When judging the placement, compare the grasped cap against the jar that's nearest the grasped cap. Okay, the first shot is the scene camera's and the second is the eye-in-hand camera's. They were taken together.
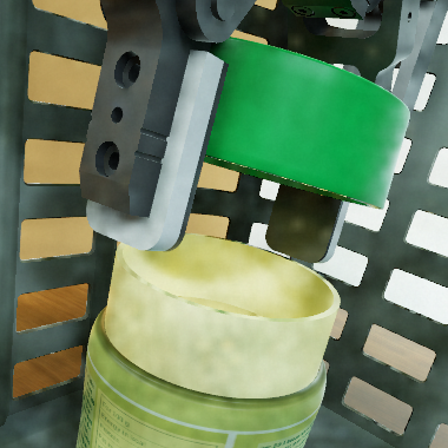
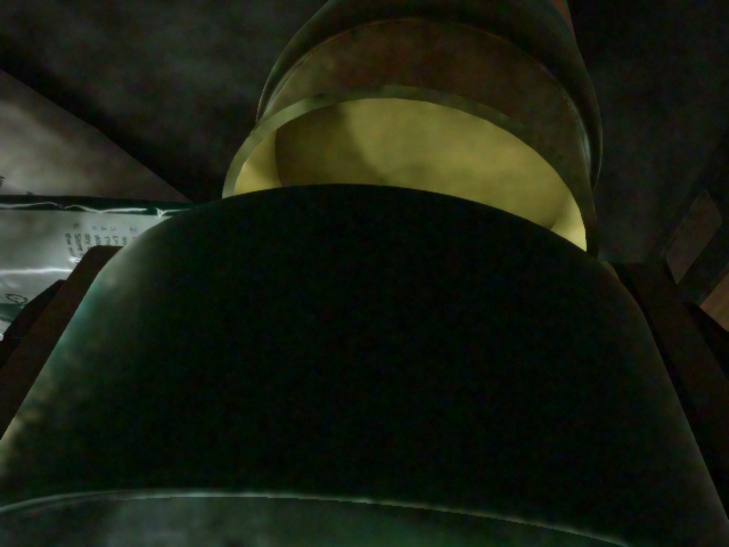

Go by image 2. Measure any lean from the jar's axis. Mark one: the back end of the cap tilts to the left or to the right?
right
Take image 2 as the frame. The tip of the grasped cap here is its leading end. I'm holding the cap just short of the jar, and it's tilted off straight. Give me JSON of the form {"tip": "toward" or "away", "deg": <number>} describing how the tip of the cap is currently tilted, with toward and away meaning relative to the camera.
{"tip": "away", "deg": 4.1}
